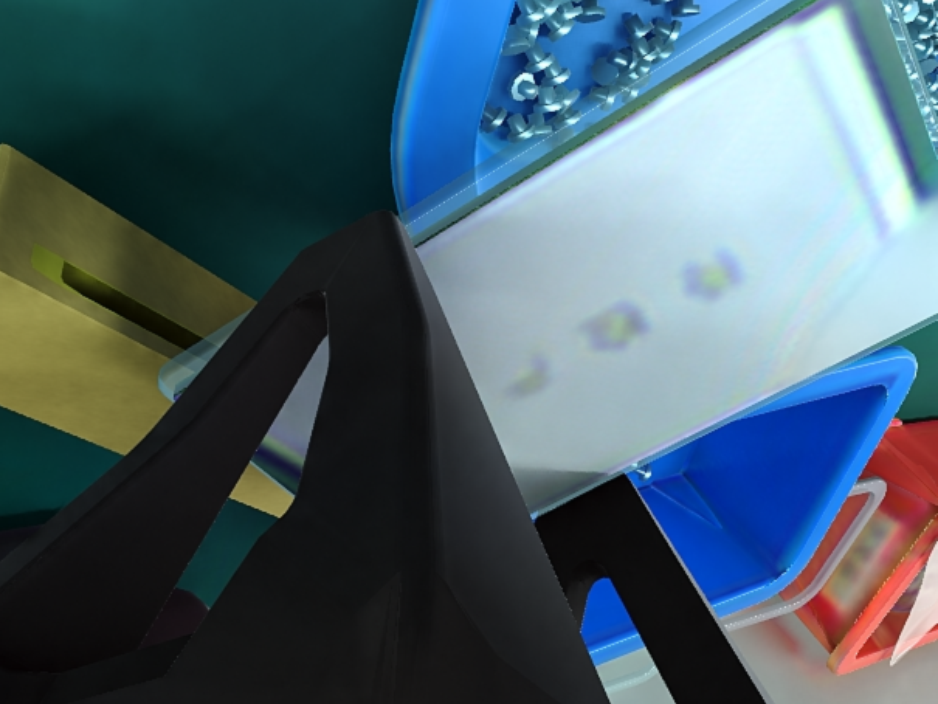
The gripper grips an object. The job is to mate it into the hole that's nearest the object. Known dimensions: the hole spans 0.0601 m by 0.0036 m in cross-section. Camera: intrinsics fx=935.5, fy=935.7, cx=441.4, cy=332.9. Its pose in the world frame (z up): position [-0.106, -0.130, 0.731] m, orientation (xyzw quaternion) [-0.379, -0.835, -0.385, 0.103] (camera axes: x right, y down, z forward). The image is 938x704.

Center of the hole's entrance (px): [225, 361]
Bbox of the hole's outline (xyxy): [59, 260, 345, 436]
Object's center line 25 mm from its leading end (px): [424, 417]
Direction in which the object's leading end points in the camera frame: [-0.83, 0.48, 0.29]
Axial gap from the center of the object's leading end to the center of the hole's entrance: 3.8 mm
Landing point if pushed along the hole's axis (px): [271, 498]
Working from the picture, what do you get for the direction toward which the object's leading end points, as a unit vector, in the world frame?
[0.95, -0.05, -0.31]
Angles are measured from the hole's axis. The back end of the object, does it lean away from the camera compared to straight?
Yes
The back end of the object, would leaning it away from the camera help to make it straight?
No
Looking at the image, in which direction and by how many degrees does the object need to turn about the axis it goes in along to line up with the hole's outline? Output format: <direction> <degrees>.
counterclockwise 14
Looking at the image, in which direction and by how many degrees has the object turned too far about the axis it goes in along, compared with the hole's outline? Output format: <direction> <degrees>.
clockwise 14
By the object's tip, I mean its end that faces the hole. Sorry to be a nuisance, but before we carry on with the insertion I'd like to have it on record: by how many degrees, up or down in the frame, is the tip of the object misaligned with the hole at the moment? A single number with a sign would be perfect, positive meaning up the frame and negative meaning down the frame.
-8°
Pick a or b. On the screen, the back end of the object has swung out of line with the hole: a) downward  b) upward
b
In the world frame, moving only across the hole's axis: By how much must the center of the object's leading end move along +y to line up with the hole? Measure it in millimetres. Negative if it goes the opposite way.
-11.8
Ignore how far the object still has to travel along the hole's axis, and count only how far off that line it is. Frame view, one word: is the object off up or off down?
down
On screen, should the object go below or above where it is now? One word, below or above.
above
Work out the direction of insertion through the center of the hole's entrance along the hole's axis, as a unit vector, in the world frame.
[0.86, 0.00, -0.50]
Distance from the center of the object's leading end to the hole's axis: 22.5 mm
